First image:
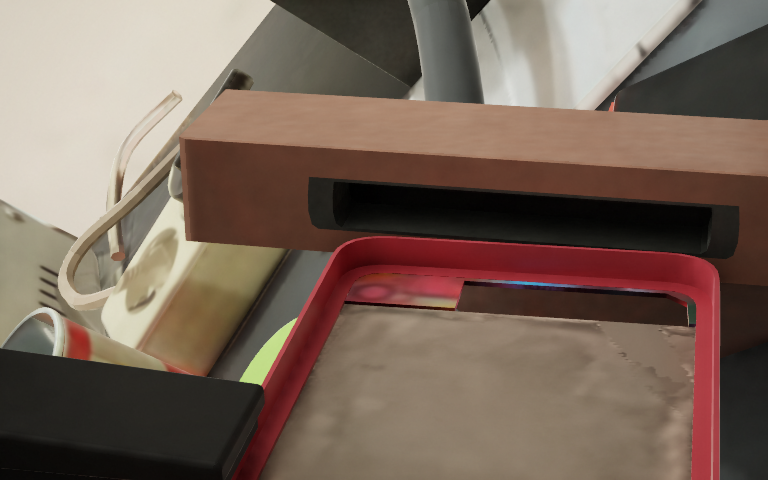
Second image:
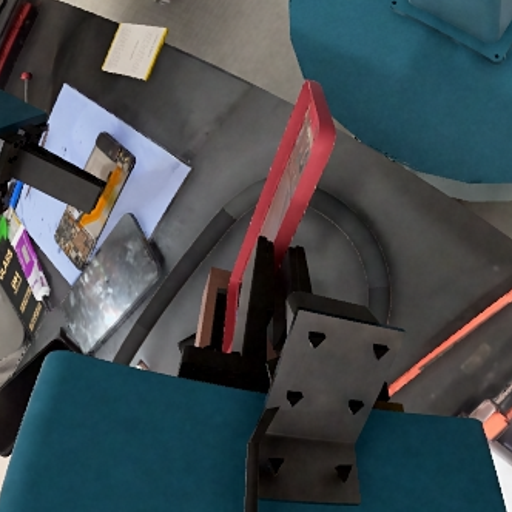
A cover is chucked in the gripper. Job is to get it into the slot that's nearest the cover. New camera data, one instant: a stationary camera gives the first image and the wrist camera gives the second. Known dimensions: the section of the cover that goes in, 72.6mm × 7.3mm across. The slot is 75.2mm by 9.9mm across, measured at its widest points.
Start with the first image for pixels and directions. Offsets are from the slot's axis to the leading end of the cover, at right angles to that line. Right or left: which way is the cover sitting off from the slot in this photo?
right
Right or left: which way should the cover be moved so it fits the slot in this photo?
left
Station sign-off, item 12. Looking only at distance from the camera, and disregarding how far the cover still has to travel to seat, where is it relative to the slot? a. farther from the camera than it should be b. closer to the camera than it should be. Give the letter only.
a
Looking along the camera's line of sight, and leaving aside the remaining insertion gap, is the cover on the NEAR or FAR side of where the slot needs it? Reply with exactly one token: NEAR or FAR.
FAR
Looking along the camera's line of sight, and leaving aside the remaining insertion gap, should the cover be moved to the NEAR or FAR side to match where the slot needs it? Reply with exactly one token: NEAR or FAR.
NEAR
